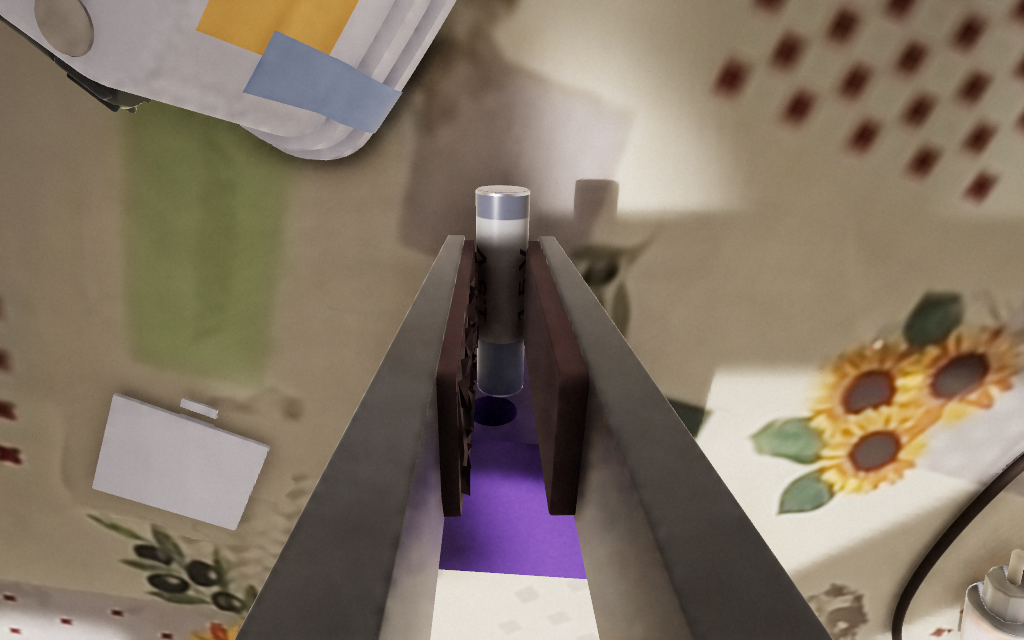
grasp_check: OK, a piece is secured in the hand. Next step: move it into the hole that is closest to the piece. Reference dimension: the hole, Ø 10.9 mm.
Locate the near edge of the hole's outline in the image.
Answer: (491, 426)
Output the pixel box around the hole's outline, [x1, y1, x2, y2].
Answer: [467, 395, 517, 426]
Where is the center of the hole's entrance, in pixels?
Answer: (492, 410)
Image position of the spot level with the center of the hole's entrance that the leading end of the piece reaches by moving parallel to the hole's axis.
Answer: (499, 399)
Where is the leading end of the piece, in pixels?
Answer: (500, 390)
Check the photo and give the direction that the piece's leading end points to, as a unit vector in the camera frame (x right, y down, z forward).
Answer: [-0.02, 0.92, 0.40]
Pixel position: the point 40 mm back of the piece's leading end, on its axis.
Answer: (502, 210)
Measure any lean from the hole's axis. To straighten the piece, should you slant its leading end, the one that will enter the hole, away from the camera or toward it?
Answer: away
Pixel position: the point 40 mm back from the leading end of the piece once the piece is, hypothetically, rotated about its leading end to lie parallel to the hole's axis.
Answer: (508, 211)
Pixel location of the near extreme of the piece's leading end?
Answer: (499, 403)
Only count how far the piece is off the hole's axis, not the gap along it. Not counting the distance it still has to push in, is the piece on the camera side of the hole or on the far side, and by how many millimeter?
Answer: On the far side, 4.3 mm.
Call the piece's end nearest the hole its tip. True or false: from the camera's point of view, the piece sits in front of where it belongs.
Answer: False
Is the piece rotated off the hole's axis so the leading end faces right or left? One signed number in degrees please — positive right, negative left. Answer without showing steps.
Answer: 2
